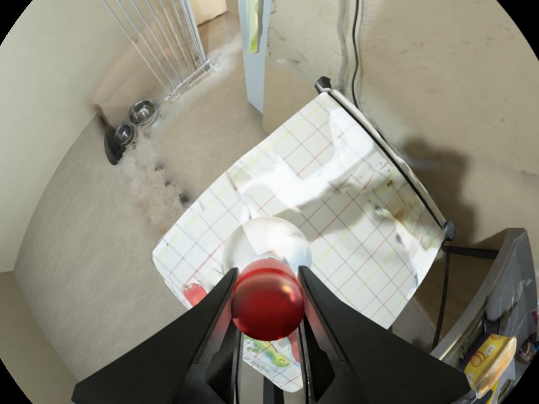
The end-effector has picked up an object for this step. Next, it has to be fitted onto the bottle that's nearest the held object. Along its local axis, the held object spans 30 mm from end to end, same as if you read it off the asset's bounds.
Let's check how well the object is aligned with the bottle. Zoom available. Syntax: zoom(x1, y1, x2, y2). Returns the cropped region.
zoom(220, 230, 320, 330)
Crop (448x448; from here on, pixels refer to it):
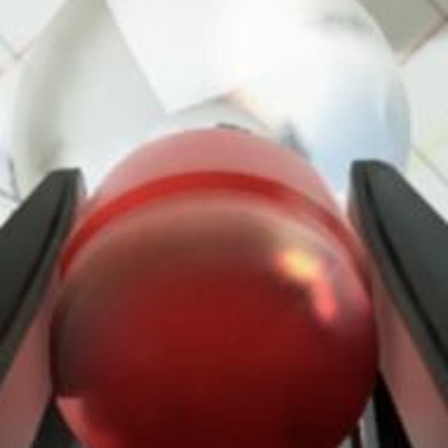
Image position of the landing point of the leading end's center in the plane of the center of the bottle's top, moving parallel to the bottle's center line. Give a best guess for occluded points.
(213, 192)
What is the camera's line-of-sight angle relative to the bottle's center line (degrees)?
15 degrees
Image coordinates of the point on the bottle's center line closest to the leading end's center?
(211, 269)
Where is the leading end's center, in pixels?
(214, 254)
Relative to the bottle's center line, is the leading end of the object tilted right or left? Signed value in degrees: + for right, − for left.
0
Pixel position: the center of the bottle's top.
(211, 204)
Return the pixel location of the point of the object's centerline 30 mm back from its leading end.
(214, 373)
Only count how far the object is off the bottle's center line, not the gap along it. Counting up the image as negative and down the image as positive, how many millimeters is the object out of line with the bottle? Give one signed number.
-1.6 mm
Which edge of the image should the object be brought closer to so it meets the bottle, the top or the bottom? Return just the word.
bottom
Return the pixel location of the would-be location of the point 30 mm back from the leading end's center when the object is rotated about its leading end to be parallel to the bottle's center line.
(214, 375)
